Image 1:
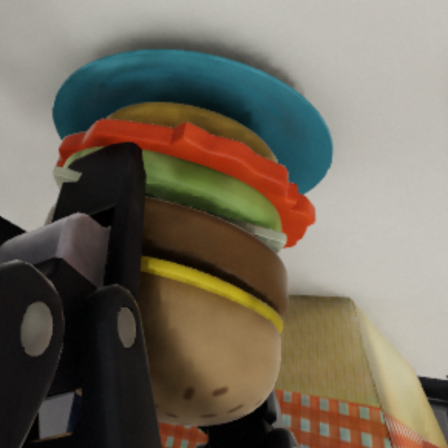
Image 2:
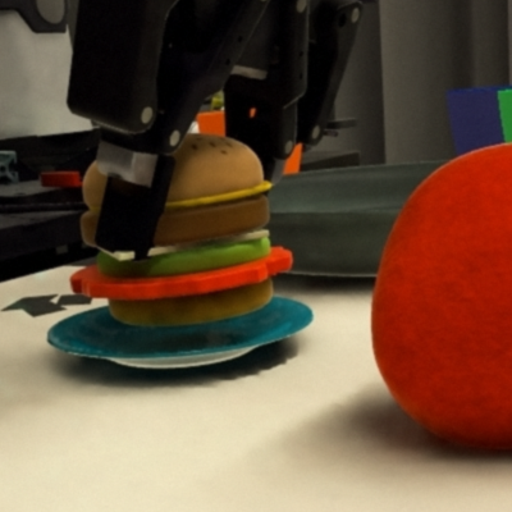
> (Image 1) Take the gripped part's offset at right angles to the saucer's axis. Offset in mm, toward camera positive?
5 mm

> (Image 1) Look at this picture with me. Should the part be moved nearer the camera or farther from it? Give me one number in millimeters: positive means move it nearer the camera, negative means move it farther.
-5 mm

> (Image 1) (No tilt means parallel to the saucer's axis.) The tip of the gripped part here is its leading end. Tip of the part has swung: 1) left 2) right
2

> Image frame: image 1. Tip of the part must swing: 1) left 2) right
1
